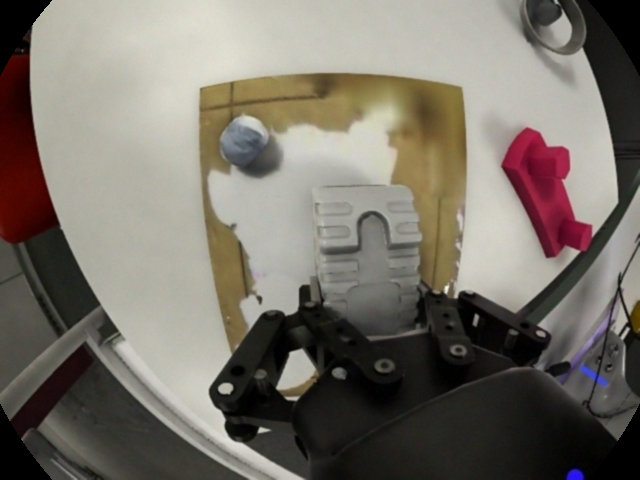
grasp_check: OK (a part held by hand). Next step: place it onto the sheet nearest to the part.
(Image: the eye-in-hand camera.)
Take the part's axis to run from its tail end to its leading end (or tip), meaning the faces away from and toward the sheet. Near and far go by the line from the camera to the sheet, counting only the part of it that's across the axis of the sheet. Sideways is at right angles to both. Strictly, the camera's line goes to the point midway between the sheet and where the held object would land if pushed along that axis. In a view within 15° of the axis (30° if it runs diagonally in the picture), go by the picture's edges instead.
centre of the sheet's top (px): [345, 265]
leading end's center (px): [353, 281]
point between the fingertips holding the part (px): [358, 283]
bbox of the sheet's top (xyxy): [198, 83, 462, 396]
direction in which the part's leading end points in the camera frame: [-0.06, -0.24, 0.97]
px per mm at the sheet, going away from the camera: 1.2
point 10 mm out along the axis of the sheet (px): [347, 270]
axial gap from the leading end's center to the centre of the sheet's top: 10.0 mm
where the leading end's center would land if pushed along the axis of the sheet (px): [351, 276]
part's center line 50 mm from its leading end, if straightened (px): [369, 316]
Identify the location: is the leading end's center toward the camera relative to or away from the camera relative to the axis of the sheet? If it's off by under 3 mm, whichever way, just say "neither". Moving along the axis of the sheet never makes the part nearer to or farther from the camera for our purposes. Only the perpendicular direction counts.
away
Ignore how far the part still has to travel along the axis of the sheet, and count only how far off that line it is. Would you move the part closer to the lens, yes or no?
Yes
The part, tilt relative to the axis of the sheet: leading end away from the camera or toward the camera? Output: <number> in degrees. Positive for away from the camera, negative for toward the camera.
0
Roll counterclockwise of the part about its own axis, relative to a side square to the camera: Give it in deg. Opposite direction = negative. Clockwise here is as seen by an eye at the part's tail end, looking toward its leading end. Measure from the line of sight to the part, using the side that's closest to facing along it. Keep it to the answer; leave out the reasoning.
-23
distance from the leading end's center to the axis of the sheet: 10.5 mm
